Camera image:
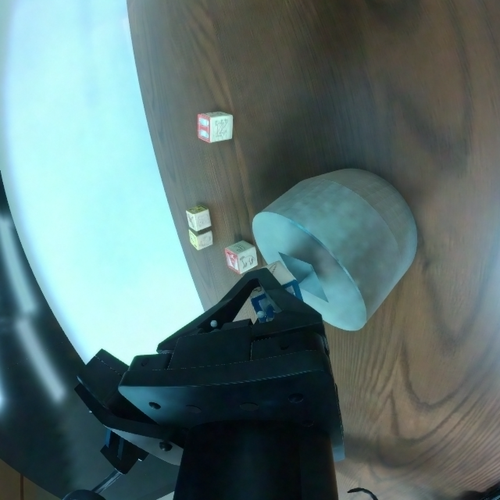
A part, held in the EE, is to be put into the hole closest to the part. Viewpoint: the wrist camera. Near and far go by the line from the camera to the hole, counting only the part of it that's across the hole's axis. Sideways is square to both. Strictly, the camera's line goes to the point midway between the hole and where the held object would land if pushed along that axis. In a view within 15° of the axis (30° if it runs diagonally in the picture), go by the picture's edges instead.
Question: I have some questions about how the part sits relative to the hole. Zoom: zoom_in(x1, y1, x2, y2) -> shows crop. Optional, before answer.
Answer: zoom_in(210, 230, 330, 350)
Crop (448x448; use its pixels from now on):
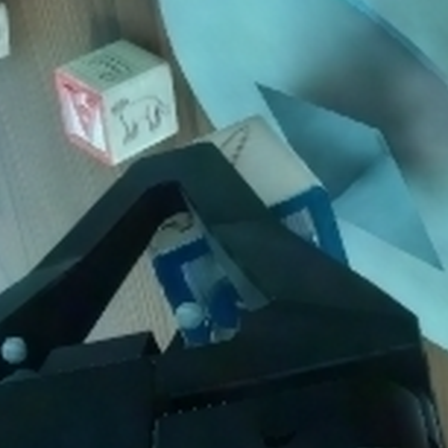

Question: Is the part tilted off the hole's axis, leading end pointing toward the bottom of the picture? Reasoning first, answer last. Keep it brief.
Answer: Leading end at x=314, y=211
20 mm back along its center line: x=210, y=257
If it were straight, that would be at x=232, y=286
The difference has a component of 35.9 px toward the top of the picture
At about 5.72 px/mm, that's 35.9 / 5.72 = 6.3 mm
Its tail end leans asin(6.3 / 20) = 18° that way, so its leading end points toward the bottom of the picture
Answer: yes

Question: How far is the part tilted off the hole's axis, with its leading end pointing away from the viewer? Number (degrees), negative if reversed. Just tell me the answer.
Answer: -7

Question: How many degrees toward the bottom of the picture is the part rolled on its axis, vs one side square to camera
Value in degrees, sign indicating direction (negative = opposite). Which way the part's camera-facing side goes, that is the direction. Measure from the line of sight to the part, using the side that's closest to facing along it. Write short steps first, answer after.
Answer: Across its leading end, its midline runs from x=292, y=143 to x=333, y=272
Square to the camera, that would run from x=279, y=136 to x=348, y=285
So it's rolled about 35° toward the bottom of the picture
Answer: 35

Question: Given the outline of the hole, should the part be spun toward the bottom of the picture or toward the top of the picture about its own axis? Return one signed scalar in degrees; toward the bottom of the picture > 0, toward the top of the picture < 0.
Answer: 1
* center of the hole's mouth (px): x=349, y=176
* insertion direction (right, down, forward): [0.75, -0.62, 0.25]
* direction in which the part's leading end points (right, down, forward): [0.92, -0.39, 0.07]
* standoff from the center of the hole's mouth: 9.5 mm
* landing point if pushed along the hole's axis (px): x=350, y=176
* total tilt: 19 degrees
